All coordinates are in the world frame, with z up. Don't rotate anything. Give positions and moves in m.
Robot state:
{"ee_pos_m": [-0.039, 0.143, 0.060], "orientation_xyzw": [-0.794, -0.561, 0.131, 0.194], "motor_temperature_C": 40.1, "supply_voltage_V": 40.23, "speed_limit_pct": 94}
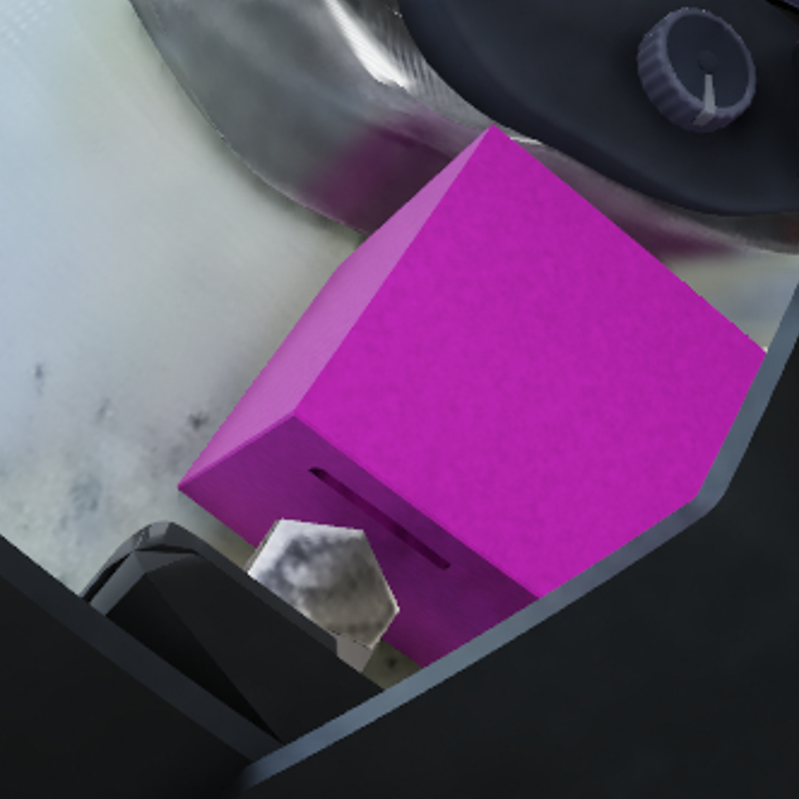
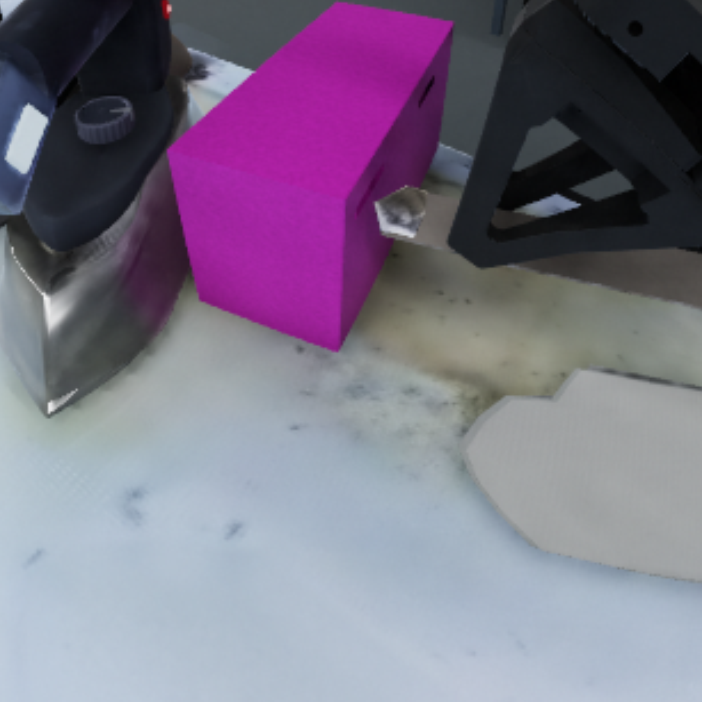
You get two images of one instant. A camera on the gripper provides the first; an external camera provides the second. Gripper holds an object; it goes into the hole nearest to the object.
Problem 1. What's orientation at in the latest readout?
[-0.794, -0.561, 0.131, 0.194]
